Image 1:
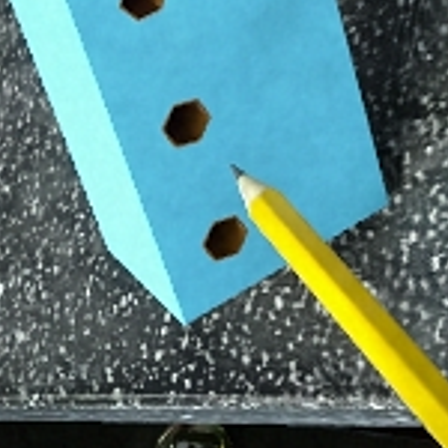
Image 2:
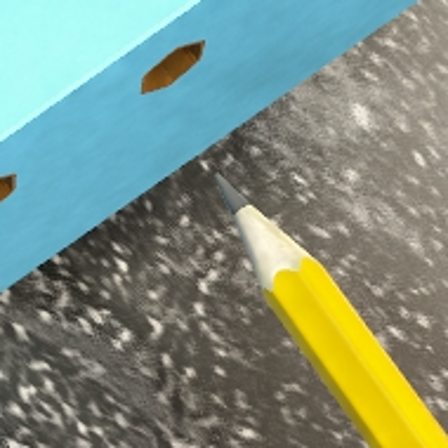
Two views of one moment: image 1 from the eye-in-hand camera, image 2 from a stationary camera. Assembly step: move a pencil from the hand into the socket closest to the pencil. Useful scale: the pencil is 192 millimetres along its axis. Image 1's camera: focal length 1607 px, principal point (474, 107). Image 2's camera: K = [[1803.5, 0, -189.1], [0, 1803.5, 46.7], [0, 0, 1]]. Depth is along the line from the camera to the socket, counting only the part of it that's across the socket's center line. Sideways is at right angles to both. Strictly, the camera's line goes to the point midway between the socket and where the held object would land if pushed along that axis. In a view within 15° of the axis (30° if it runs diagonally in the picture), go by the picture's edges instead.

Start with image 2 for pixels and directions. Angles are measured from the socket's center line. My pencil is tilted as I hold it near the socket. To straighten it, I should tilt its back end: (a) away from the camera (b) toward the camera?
a
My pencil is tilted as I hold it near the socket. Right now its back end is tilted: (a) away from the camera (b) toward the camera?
b
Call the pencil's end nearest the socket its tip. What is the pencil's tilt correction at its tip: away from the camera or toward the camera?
The tip needs 6° toward the camera.
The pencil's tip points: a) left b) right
b
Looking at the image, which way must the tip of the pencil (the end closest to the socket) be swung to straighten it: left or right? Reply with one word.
left
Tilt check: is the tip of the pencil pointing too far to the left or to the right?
right
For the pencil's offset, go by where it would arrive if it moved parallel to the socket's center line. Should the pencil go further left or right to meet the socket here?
right
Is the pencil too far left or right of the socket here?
left
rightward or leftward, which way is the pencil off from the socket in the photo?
leftward
